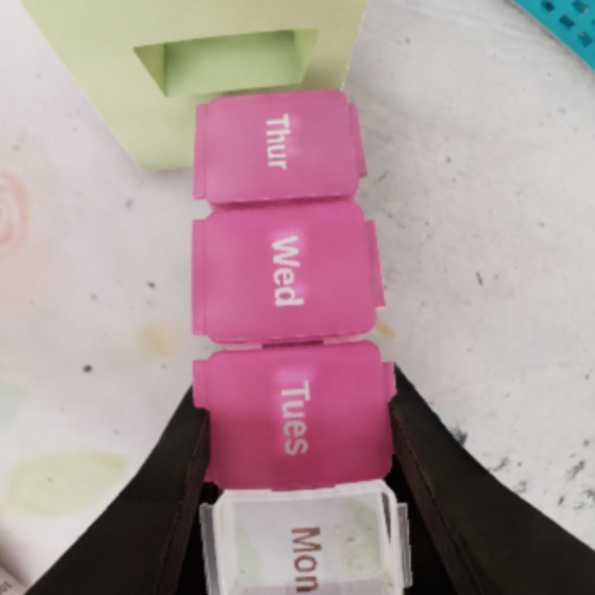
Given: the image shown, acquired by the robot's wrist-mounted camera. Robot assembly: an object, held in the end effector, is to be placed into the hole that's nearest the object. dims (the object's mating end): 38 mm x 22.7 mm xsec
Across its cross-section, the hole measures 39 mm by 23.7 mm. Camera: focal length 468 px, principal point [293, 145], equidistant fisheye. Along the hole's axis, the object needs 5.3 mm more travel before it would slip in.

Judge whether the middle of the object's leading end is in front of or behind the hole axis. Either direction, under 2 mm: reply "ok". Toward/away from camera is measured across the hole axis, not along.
behind

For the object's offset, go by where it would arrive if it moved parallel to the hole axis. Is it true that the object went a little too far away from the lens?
Yes

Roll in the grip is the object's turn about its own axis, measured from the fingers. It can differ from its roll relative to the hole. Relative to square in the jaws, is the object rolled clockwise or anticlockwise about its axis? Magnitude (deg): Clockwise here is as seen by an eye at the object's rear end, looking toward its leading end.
anticlockwise, 1 degree

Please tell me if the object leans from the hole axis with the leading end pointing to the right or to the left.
right

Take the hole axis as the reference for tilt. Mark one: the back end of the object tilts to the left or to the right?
left

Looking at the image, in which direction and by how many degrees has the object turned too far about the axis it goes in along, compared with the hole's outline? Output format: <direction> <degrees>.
counterclockwise 3

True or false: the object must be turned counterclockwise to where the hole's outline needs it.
False

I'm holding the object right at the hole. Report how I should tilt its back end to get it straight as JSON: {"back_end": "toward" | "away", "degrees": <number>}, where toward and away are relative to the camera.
{"back_end": "away", "degrees": 9}

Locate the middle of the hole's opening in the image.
[229, 65]

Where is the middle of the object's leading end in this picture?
[278, 116]

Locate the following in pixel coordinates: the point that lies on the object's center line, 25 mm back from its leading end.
[284, 207]

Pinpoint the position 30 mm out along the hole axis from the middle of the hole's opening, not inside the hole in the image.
[242, 195]

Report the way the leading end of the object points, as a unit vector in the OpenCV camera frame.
[-0.07, -0.87, 0.49]

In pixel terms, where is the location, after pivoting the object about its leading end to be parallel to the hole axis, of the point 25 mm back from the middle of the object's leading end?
[291, 211]

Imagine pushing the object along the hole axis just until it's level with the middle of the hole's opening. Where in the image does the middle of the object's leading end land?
[275, 98]
